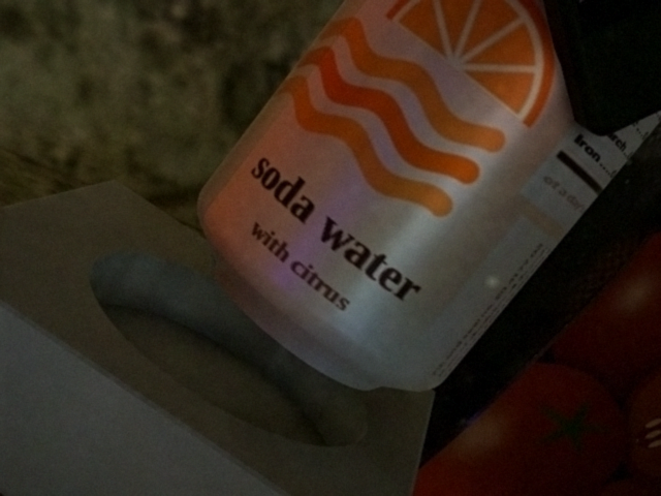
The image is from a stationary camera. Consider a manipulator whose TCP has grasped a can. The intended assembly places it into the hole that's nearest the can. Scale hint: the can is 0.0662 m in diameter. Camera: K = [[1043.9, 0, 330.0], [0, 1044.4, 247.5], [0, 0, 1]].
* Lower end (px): [293, 321]
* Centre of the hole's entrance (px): [233, 343]
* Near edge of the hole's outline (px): [196, 394]
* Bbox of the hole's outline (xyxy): [89, 252, 367, 446]
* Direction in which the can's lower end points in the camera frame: [-0.61, 0.78, 0.15]
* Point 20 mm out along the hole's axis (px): [280, 269]
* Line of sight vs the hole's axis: 70°
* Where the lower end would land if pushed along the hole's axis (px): [264, 367]
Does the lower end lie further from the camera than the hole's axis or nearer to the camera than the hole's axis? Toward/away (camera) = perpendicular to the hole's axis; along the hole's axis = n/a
Nearer
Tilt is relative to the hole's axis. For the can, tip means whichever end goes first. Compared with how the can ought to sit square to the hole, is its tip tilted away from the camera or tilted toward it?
Toward it
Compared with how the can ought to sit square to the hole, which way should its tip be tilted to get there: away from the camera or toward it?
Away from the camera
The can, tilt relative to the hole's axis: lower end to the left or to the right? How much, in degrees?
Left, 6°
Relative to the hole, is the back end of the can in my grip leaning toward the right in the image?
Yes
